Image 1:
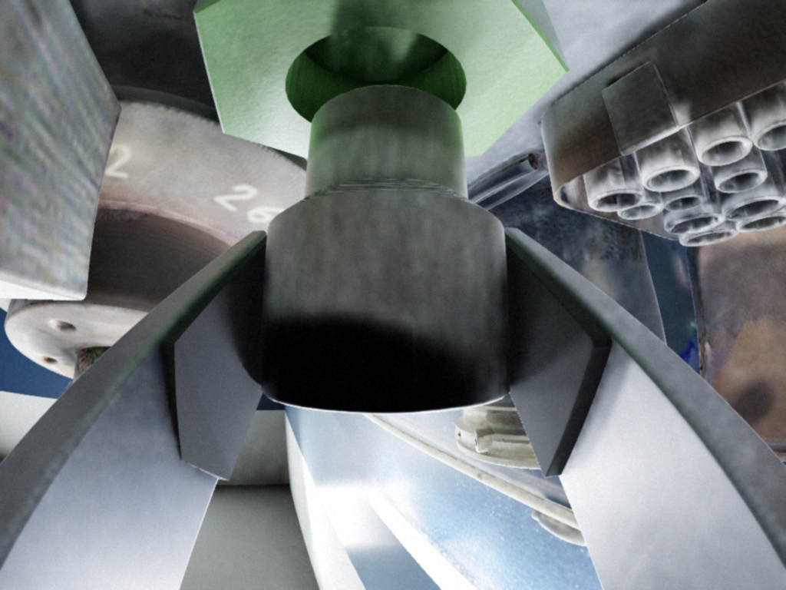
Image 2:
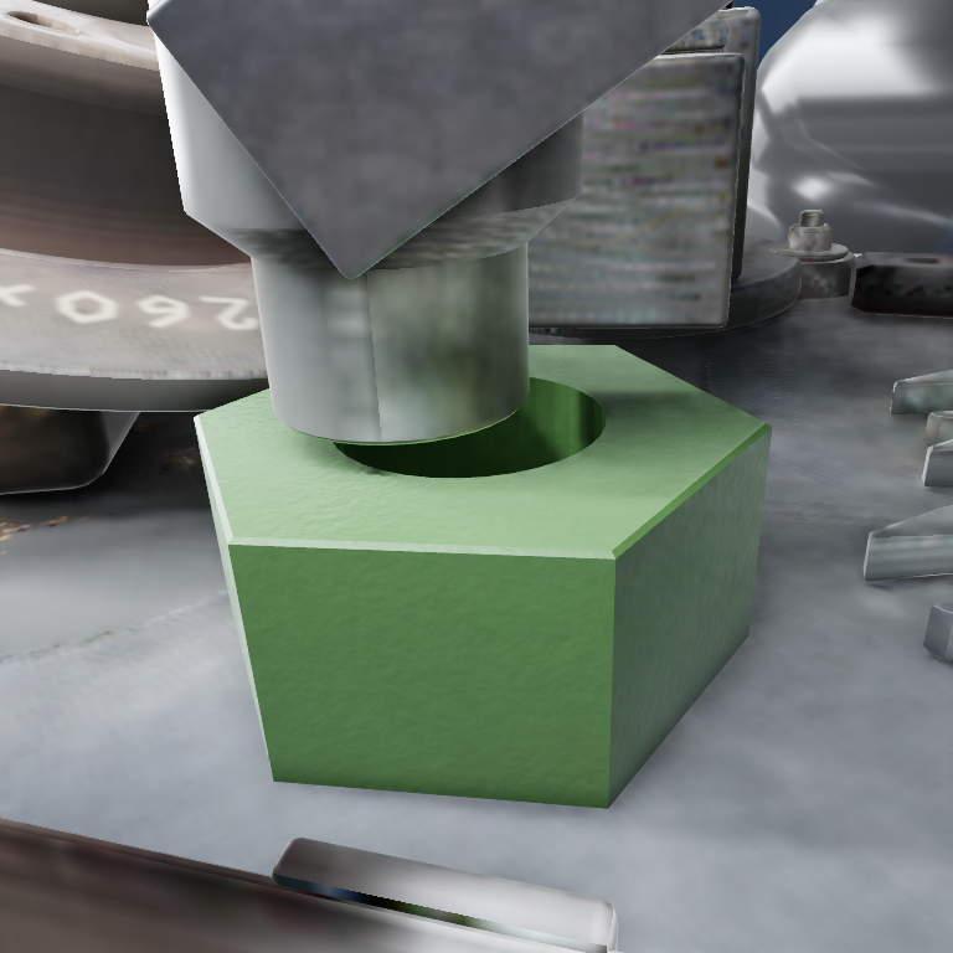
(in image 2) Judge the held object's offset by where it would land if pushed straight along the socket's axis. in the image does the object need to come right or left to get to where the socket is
right
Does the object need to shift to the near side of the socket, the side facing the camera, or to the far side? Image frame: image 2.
far
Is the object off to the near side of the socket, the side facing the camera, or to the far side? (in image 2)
near
